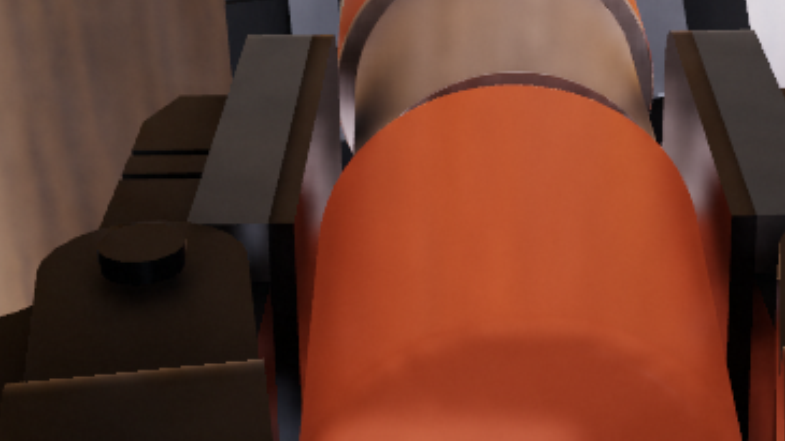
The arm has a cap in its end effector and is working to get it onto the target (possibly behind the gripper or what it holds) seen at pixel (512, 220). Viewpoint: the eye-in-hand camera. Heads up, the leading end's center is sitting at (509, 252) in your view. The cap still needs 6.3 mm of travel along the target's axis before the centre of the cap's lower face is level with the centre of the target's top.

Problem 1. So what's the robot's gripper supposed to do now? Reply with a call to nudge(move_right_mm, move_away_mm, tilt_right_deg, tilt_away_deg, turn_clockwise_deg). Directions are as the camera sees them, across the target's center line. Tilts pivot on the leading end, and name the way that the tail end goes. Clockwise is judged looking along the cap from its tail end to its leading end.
nudge(0.4, 0.8, 2, -4, 0)
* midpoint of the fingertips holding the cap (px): (504, 178)
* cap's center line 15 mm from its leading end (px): (516, 378)
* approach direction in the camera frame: [-0.10, -0.35, 0.93]
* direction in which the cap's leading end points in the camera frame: [-0.07, -0.42, 0.91]
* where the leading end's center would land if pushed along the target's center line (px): (505, 211)
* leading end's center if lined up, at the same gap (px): (517, 261)
